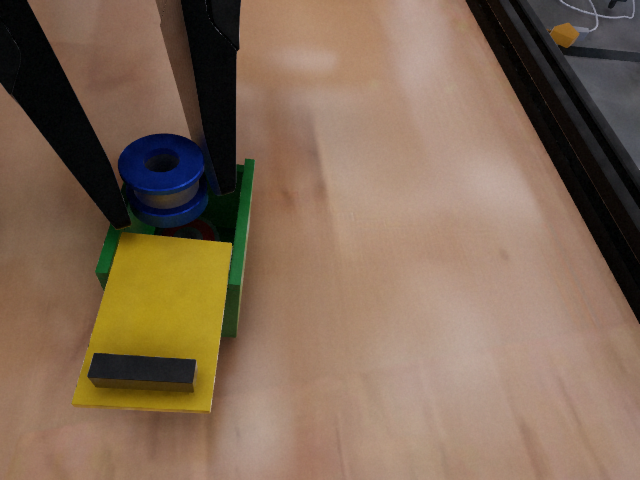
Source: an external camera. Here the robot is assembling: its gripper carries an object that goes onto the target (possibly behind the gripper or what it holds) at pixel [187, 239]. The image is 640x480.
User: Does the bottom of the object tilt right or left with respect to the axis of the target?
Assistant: Right
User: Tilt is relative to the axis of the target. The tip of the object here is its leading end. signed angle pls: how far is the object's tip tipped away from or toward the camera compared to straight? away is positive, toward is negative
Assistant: -5°
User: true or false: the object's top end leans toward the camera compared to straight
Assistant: false
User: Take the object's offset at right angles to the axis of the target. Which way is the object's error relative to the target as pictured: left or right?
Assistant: Left
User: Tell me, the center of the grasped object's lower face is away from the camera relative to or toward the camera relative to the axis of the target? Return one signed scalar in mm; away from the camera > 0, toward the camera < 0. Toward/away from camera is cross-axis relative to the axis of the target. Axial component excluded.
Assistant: -0.6
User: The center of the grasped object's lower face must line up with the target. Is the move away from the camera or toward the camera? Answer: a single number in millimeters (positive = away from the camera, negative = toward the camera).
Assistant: 0.6
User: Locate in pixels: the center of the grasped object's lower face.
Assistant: (169, 199)
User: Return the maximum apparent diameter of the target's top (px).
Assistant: 65
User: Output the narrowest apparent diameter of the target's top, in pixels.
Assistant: 51
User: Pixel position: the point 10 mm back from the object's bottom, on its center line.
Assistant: (164, 171)
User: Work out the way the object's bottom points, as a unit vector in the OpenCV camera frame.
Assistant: [-0.12, 0.60, 0.79]
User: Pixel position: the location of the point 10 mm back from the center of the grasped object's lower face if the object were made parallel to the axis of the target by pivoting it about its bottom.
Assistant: (166, 174)
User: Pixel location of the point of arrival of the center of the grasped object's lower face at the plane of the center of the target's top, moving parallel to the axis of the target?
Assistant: (176, 242)
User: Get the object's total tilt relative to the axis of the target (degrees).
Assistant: 5
